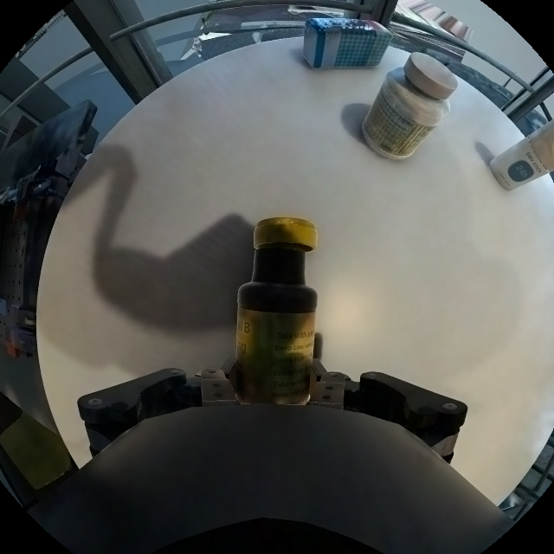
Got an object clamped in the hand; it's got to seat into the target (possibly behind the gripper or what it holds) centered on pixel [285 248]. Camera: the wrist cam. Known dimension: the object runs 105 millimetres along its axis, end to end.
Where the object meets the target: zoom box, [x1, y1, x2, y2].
[170, 190, 400, 420]
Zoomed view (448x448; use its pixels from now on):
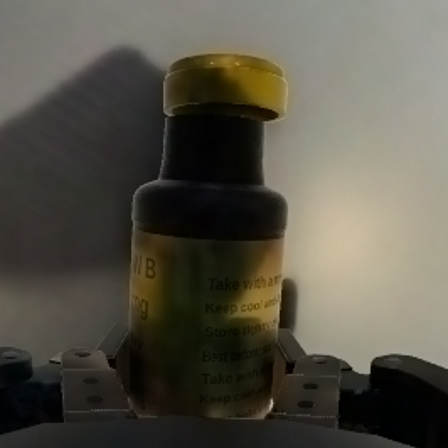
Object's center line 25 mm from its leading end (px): [211, 200]
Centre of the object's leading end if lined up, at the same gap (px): [224, 125]

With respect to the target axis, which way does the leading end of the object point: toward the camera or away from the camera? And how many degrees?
Toward, 1.3°
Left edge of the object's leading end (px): [165, 119]
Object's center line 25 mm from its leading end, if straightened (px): [212, 200]

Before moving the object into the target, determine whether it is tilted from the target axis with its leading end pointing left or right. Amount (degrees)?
Right, 0.9°

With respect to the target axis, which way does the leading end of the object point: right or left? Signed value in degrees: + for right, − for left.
0.9
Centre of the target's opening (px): [224, 114]
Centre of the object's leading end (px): [215, 122]
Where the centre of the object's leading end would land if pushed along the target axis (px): [215, 111]
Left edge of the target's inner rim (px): [170, 112]
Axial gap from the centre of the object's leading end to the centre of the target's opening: 3.7 mm

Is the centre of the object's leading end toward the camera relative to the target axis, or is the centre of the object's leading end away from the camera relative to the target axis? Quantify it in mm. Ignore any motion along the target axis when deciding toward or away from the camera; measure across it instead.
Can't tell exactly from this view: probably between 11.0 mm toward and 2.0 mm away. A closer look or another angle would help.
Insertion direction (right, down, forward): [0.04, -1.00, 0.06]
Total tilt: 1.6°
